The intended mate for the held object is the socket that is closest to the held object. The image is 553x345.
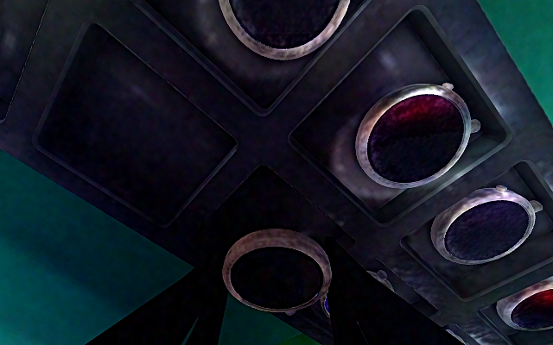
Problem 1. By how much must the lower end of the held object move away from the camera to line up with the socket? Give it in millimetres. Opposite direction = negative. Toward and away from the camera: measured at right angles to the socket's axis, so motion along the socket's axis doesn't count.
1.9
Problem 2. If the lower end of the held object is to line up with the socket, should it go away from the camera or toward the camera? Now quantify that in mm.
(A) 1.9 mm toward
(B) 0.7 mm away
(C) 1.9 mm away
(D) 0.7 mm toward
C
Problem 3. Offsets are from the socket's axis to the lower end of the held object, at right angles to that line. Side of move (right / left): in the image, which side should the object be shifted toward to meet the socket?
Left
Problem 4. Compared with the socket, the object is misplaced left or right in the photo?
Right
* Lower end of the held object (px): (277, 265)
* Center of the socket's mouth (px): (271, 243)
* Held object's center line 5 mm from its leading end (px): (276, 275)
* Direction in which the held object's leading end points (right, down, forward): [0.03, -0.46, 0.89]
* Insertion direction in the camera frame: [0.03, -0.43, 0.90]
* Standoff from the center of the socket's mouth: 15.4 mm
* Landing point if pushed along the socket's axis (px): (277, 240)
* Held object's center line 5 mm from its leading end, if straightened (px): (276, 274)
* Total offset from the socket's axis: 3.9 mm
